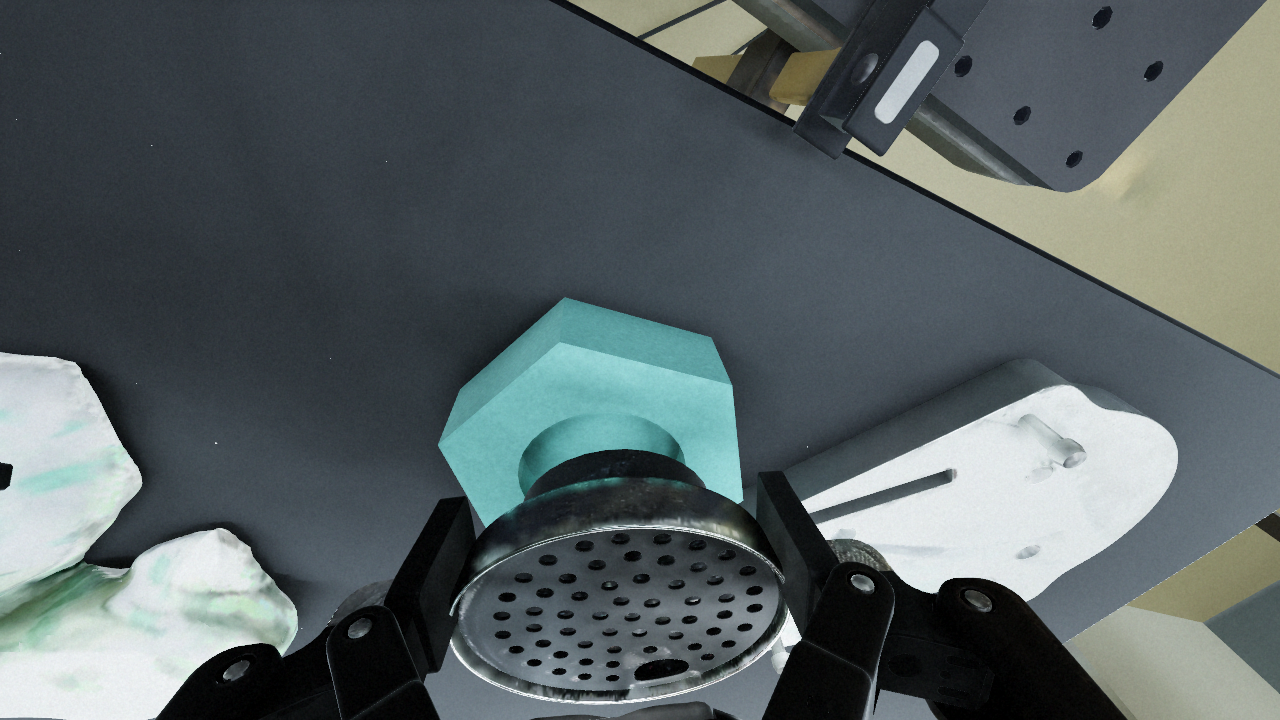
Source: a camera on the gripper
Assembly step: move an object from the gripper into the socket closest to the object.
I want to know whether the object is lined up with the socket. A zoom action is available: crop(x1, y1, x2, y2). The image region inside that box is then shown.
crop(440, 260, 880, 700)
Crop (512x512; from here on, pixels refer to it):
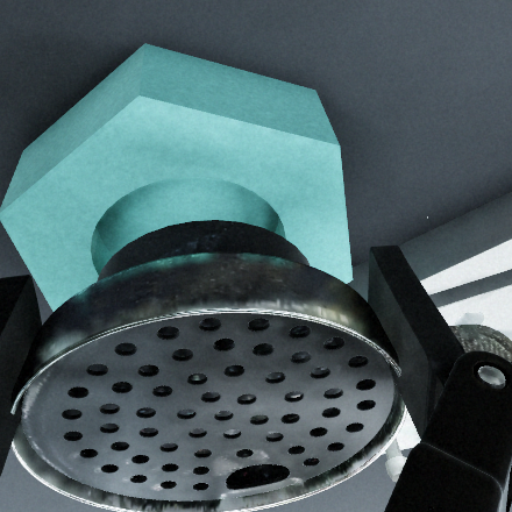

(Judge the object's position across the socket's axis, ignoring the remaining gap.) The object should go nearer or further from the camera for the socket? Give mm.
Further, 15 mm.

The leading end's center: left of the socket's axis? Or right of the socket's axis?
Right

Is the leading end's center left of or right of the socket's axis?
Right
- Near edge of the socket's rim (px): (186, 175)
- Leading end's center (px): (206, 297)
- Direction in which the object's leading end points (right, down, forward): [-0.09, -0.56, 0.83]
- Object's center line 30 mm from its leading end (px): (212, 403)
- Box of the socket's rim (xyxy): [90, 177, 286, 313]

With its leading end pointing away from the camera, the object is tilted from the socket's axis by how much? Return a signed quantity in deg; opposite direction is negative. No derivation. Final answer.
-1
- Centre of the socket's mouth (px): (190, 251)

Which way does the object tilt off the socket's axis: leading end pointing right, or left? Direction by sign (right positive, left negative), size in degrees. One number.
0
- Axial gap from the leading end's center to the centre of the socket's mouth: 32 mm
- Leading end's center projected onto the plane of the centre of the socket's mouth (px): (201, 219)
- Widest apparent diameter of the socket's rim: 195 px
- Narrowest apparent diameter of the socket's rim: 136 px
